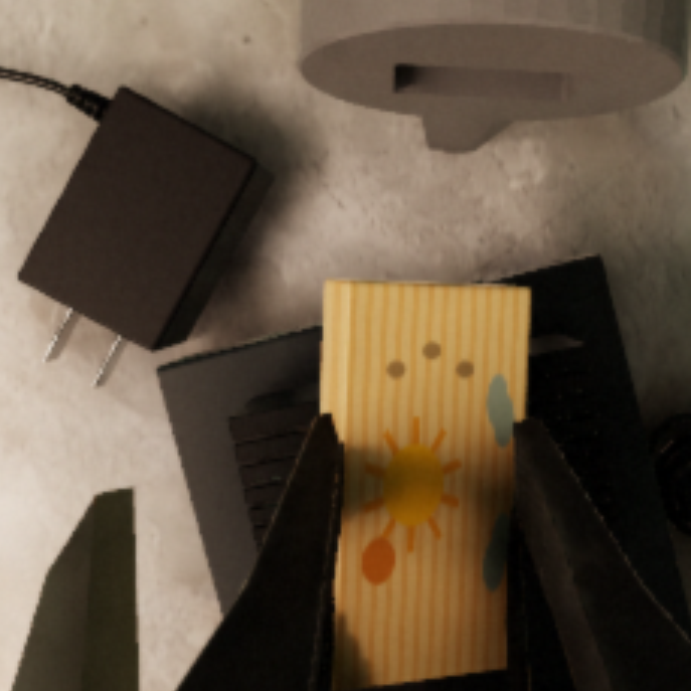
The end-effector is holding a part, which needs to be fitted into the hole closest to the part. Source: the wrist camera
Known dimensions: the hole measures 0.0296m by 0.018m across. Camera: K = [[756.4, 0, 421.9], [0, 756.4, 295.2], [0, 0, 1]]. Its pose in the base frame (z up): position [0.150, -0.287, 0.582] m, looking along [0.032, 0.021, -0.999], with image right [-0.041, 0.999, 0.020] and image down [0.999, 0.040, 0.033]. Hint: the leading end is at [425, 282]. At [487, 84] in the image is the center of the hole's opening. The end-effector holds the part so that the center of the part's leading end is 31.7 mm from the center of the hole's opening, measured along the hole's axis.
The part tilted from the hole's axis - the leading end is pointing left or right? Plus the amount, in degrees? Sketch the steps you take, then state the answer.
Leading end at [425, 282]
50 mm back along its center line: [412, 601]
If it were straight, that would be at [412, 601]
The difference has a component of 0.3 px left
At about 6.39 px/mm, that's 0.3 / 6.39 = 0.0 mm
Its back end leans asin(0.0 / 50) = 0° that way
=> 0 degrees

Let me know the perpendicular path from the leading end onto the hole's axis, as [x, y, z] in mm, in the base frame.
[0.0, 8.6, -3.9]

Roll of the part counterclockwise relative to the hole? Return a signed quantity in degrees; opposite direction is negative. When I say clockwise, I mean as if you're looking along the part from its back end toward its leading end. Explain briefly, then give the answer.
Across its leading end, its midline runs from [334, 279] to [509, 285]
Matched to the hole, that would run from [333, 278] to [517, 286]
So it's rolled about 16° clockwise
=> -16

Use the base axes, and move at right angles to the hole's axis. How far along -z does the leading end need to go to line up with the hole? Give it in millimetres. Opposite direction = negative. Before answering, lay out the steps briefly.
Move right ≈ 8.3 mm, along [0.00, 1.00, 0.06]
Move to the far side ≈ 4.4 mm, along [0.00, 0.06, -1.00]
z: 8.3 × 0.06 + 4.4 × -1.0 = -3.9 mm
=> 3.9

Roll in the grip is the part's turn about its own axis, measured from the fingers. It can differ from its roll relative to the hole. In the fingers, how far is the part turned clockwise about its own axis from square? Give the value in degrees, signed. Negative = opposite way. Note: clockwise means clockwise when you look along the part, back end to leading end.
14

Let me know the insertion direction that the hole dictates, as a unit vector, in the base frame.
[-1.00, 0.00, 0.00]

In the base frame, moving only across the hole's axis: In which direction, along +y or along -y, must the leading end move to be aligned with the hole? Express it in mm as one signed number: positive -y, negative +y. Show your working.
Move right ≈ 8.3 mm, along [0.00, 1.00, 0.06]
Move to the far side ≈ 4.4 mm, along [0.00, 0.06, -1.00]
y: 8.3 × 1.0 + 4.4 × 0.06 = 8.6 mm
=> -8.6

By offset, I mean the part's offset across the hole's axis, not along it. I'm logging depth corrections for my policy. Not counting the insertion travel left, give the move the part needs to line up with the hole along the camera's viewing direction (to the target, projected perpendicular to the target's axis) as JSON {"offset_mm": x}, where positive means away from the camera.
{"offset_mm": 4.4}

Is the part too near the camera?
Yes

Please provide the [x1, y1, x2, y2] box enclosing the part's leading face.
[323, 277, 533, 287]

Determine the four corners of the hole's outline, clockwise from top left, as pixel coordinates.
[394, 63], [595, 74], [566, 101], [393, 92]

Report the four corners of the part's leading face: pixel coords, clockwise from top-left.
[323, 277], [488, 283], [533, 287], [347, 280]

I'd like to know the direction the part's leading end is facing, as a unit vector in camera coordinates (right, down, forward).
[0.04, -1.00, -0.03]

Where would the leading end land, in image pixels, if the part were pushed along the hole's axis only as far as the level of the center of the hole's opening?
[433, 75]

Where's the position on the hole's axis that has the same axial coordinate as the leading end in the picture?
[478, 284]
